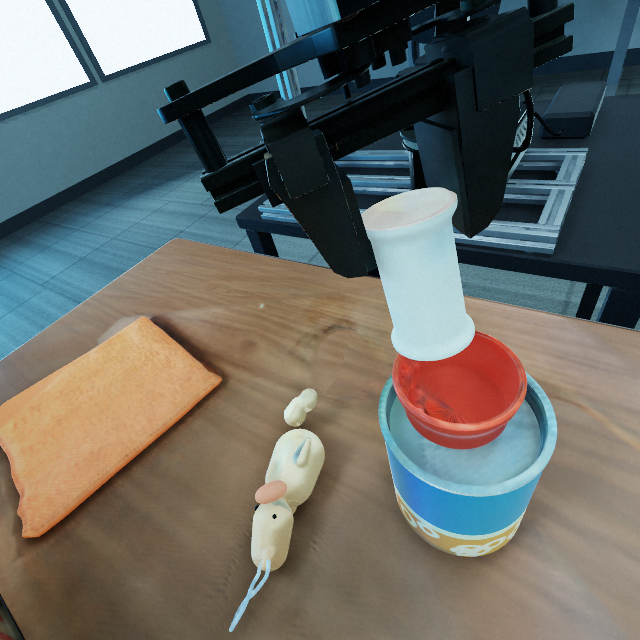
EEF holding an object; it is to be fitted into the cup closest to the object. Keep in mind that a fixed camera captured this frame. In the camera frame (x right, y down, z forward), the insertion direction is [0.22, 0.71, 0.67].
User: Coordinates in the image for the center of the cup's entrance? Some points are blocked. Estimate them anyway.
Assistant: (455, 371)
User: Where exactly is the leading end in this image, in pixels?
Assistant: (432, 334)
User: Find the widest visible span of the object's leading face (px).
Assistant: 83
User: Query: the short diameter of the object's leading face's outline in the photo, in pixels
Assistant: 50
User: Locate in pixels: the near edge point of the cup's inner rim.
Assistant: (456, 422)
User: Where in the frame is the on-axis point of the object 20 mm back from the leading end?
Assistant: (422, 289)
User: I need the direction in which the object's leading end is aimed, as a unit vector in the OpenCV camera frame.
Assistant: [0.32, 0.79, 0.51]
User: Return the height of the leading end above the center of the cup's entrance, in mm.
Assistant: 14.7
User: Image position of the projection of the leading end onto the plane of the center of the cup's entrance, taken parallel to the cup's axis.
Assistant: (432, 360)
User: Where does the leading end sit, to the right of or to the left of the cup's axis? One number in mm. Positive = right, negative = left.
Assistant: -8.5
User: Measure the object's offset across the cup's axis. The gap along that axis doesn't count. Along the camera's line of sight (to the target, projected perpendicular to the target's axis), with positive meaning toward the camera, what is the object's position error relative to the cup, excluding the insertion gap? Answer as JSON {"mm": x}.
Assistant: {"mm": -5.1}
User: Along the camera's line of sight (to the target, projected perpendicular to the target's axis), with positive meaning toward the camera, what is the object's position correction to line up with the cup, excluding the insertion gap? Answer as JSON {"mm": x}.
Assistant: {"mm": 5.1}
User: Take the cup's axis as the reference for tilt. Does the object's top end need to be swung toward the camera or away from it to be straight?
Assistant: The top end needs to be swung toward the camera.
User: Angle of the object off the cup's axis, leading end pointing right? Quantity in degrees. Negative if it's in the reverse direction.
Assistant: 8.5
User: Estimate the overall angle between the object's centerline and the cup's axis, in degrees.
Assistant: 11.6
